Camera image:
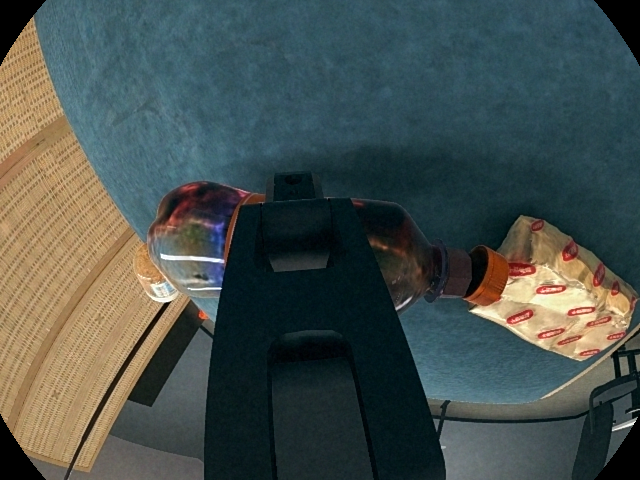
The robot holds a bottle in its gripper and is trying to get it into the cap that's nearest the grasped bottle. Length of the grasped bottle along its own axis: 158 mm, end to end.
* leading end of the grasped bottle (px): (460, 274)
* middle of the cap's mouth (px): (471, 271)
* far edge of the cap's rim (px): (461, 267)
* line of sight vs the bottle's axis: 62°
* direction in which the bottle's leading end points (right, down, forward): [0.99, 0.13, -0.09]
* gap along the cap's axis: 8 mm
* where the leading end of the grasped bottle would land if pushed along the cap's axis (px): (472, 280)
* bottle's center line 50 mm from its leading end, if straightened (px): (372, 236)
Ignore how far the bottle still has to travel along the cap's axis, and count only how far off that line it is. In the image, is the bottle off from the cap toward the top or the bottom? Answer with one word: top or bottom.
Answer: bottom
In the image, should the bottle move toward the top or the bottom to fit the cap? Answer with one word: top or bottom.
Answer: top
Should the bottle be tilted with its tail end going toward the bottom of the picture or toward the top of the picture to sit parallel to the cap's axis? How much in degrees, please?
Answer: up, 15°
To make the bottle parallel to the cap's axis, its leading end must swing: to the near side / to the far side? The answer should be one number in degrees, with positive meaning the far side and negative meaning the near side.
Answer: -2
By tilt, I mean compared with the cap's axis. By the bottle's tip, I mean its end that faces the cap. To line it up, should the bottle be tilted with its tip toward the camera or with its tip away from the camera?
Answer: Tilt it 2° with its tip toward the camera.
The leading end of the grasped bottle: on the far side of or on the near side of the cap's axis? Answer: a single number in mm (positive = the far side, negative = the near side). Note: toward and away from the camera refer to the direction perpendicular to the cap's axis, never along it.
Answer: -5
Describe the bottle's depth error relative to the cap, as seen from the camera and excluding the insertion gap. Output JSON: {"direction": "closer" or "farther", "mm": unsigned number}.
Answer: {"direction": "closer", "mm": 5}
